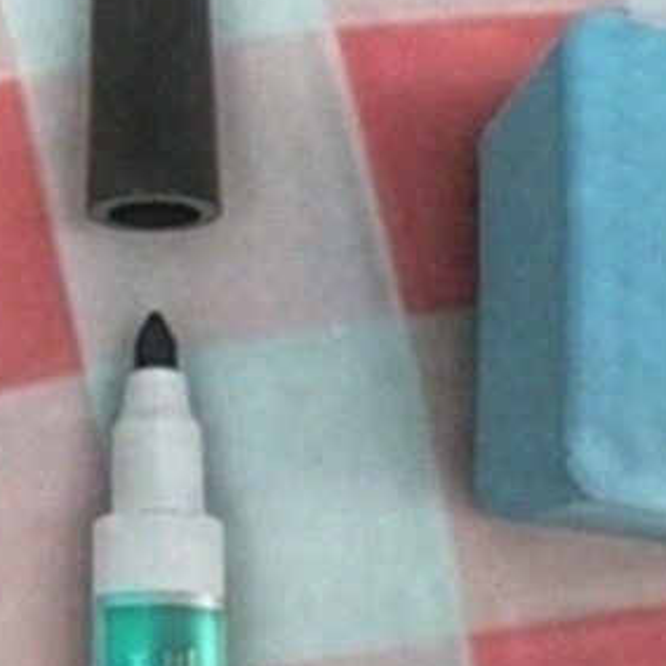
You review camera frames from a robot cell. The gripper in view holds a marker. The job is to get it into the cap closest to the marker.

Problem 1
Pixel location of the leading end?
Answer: (155, 312)

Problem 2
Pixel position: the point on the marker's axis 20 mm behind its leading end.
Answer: (157, 470)

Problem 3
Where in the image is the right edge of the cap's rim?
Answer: (201, 214)

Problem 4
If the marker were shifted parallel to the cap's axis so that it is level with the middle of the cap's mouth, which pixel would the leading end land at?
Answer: (154, 225)

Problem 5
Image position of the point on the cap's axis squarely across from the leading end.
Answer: (155, 303)

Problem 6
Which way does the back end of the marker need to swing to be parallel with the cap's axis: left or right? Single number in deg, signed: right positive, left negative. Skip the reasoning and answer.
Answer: 0

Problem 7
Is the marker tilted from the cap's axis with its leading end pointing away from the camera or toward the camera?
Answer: Away

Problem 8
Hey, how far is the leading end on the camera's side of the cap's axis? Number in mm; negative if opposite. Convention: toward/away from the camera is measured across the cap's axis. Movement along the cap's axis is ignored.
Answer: -4.5

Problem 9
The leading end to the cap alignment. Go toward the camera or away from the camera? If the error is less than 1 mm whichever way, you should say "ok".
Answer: Toward
